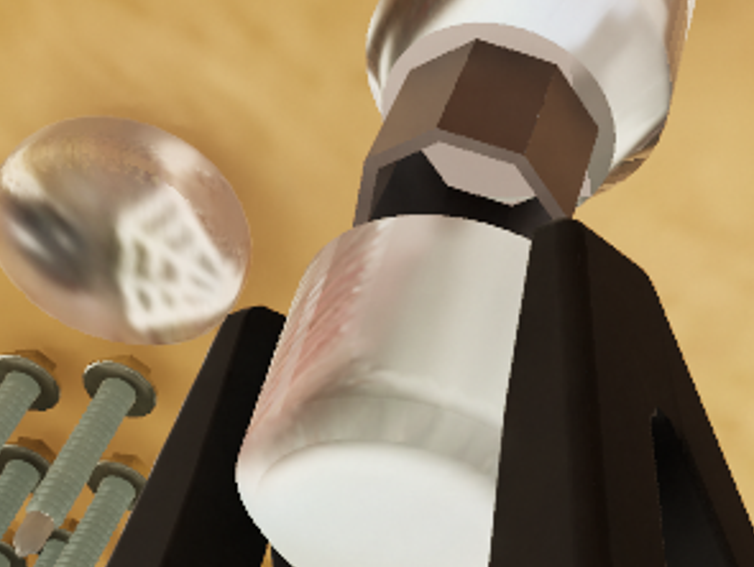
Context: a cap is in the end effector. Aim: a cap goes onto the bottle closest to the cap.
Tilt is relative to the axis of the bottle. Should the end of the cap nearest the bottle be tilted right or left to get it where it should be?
right
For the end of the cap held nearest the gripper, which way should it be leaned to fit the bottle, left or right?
left
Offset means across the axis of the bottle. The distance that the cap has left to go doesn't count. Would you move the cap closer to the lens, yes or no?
No
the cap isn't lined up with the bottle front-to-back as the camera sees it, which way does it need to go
back, away from the camera
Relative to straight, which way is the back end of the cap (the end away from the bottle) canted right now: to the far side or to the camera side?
Far side
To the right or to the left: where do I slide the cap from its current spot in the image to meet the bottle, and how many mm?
To the left, 3 mm
